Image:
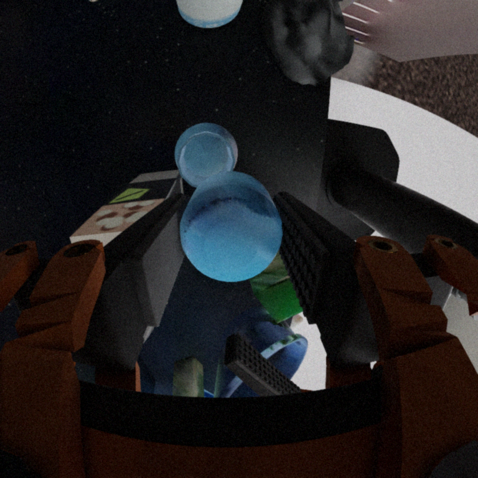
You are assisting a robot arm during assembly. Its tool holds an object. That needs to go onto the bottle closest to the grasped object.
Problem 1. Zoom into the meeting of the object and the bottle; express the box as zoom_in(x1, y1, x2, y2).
zoom_in(120, 120, 300, 300)
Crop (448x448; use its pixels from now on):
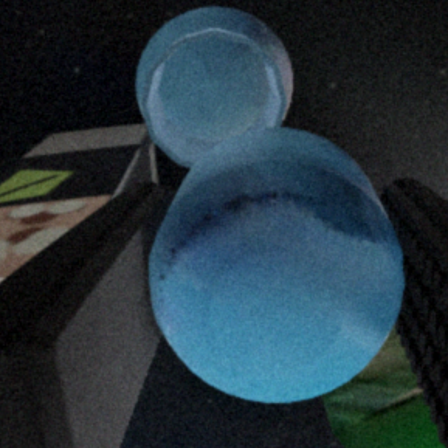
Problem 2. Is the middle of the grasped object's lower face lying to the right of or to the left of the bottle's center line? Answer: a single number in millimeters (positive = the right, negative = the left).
+11
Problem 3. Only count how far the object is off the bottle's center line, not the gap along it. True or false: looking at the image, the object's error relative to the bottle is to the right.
True
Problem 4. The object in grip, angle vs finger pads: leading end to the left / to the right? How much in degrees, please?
0 degrees
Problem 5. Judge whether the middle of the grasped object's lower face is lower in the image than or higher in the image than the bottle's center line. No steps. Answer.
Lower
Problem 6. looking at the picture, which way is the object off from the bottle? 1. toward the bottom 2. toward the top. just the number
1
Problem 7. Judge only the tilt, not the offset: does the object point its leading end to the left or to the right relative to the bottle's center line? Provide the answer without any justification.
Right
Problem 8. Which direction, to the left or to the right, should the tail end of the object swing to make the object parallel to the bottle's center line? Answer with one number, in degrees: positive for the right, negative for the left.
+5
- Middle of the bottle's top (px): (214, 103)
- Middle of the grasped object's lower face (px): (276, 231)
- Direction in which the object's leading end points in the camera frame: [-0.03, -0.44, 0.90]
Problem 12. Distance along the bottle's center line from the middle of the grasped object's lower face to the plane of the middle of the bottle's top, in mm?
Hard to tell when looking along the axis: probably 28 to 43 mm. A side view would help.
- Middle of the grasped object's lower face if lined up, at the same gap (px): (213, 129)
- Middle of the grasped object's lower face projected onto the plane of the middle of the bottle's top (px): (262, 182)
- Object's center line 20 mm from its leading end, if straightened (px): (288, 276)
